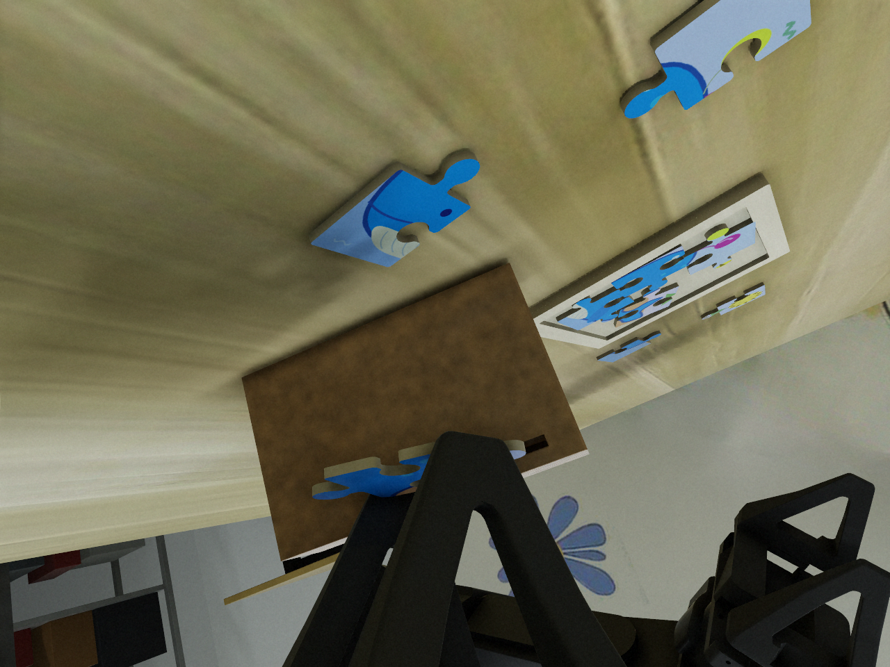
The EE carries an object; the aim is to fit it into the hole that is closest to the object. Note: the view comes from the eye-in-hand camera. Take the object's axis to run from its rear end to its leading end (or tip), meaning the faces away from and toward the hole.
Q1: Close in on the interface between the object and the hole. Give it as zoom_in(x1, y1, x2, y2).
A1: zoom_in(330, 300, 620, 590)
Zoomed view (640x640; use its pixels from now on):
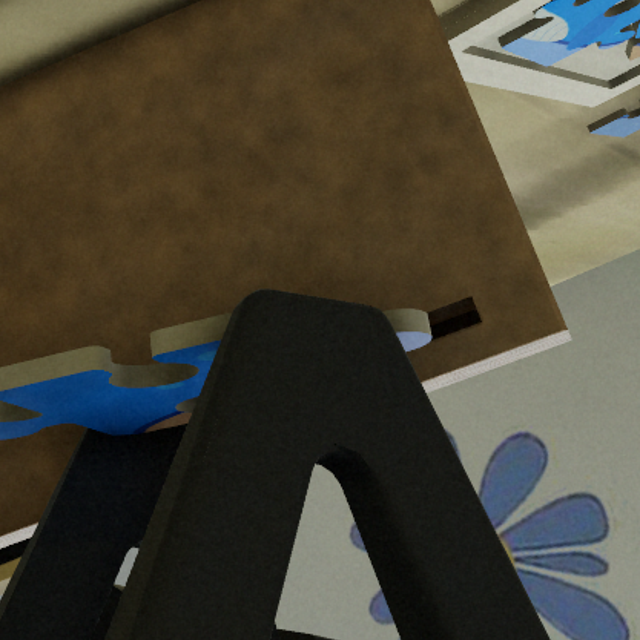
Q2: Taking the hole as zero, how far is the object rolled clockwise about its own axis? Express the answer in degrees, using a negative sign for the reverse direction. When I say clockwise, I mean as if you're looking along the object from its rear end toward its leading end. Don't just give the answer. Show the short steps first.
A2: Across its leading end, its midline runs from x=236, y=392 to x=238, y=412
Matched to the hole, that would run from x=235, y=392 to x=240, y=412
So it's rolled about 8° clockwise
Final answer: +8
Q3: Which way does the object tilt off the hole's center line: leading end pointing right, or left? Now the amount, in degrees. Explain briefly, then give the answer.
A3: Leading end at x=237, y=402
30 mm back along its center line: x=123, y=351
If it were straight, that would be at x=149, y=401
The difference has a component of 29.2 px left
At about 10.08 px/mm, that's 29.2 / 10.08 = 2.9 mm
Its rear end leans asin(2.9 / 30) = 6° that way, so its leading end points right
Final answer: right, 6°
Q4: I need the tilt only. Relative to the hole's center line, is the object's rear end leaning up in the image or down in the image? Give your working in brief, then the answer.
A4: Leading end at x=237, y=402
30 mm back along its center line: x=123, y=351
If it were straight, that would be at x=149, y=401
The difference has a component of 50.2 px up in the image
At about 11.02 px/mm, that's 50.2 / 11.02 = 4.6 mm
Its rear end leans asin(4.6 / 30) = 9° that way, so its leading end points down in the image
Final answer: up
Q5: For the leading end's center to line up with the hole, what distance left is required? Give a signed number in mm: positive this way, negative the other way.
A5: +0.5
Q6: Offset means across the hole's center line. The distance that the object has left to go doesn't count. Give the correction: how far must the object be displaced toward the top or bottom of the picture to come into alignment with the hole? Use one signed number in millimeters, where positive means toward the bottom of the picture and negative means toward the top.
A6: -3.5 mm
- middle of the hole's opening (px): x=293, y=377
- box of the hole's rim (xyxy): [115, 296, 481, 455]
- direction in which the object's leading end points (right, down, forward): [0.35, 0.39, 0.85]
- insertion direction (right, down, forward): [0.26, 0.25, 0.93]
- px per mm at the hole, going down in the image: 7.4
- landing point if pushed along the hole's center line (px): x=297, y=403
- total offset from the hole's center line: 3.5 mm
